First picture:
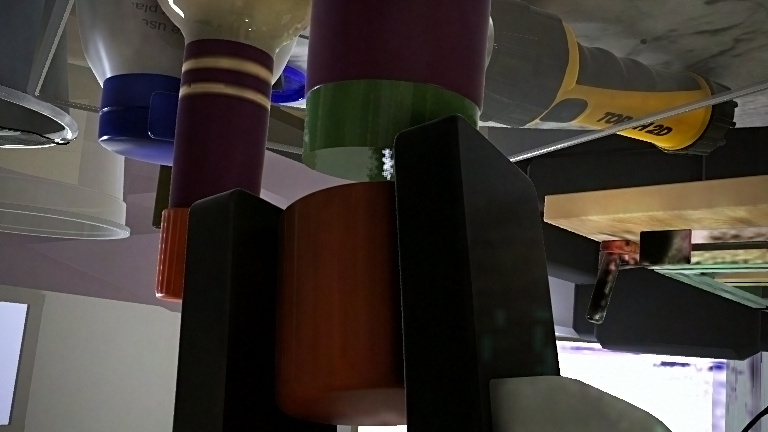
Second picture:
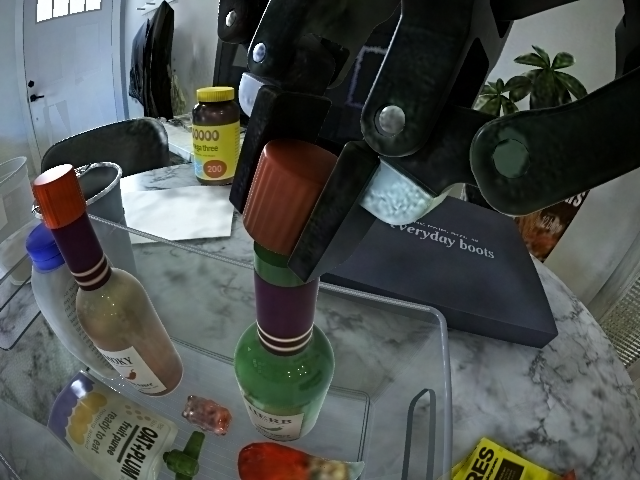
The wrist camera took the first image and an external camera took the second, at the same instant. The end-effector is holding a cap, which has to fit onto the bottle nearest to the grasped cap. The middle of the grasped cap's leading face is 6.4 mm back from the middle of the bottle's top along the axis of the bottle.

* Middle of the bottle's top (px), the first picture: (388, 169)
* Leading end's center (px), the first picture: (379, 224)
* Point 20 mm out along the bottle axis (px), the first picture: (374, 339)
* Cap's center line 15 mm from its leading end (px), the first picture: (382, 347)
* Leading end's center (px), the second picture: (283, 225)
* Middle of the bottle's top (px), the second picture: (288, 244)
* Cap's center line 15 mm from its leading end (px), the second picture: (302, 182)
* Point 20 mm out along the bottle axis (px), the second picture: (291, 183)
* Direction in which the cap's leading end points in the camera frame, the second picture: [-0.38, 0.71, 0.59]
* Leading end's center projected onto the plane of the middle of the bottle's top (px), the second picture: (282, 243)
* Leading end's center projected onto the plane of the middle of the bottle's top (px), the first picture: (383, 171)

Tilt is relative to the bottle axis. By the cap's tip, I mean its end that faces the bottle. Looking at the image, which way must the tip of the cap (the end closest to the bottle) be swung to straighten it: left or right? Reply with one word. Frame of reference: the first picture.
right

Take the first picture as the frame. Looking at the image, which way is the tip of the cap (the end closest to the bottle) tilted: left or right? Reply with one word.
left

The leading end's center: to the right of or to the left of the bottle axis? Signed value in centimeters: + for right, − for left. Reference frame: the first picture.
-0.05

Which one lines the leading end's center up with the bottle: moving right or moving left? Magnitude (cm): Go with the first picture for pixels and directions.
0.05 cm right

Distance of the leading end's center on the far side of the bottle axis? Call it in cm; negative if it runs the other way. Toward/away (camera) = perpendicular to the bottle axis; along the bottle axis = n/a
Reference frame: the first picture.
+0.15

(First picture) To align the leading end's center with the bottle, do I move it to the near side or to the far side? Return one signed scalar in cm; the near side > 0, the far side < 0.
+0.15

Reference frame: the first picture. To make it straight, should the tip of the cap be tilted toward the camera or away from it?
The tip should be tilted 15° toward the camera.
